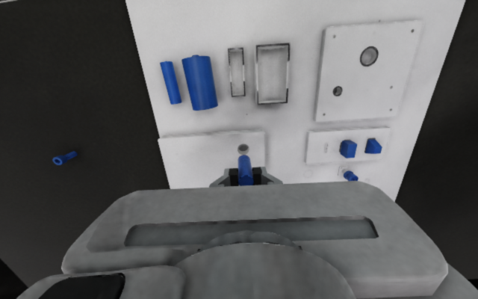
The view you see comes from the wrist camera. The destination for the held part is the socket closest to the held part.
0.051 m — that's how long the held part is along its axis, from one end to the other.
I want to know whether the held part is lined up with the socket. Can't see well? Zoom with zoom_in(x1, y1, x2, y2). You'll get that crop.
zoom_in(190, 120, 290, 220)
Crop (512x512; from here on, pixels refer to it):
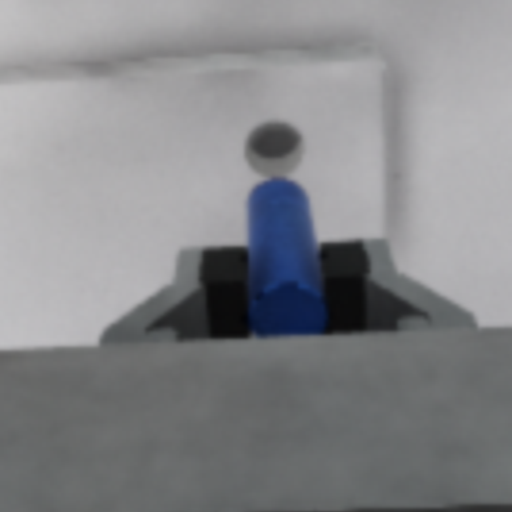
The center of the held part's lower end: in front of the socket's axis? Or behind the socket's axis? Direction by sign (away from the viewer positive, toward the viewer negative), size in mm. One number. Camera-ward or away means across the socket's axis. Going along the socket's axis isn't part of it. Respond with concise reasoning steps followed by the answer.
Leading end at [278, 205], socket at [274, 150]
Gap along the axis ≈ 31.4 mm
Pushed straight in, it lands at [274, 156]
Its miss has a component of 6.7 px away from the viewer
Scale that way ≈ 3.28 px/mm
Offset = 6.7 / 3.28 = 2.0 mm
So: 2.0
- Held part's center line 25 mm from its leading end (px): [282, 254]
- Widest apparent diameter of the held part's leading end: 64 px
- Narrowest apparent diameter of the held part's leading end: 58 px
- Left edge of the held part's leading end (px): [246, 208]
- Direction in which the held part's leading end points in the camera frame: [-0.01, -0.37, 0.93]
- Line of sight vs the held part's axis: 26 degrees
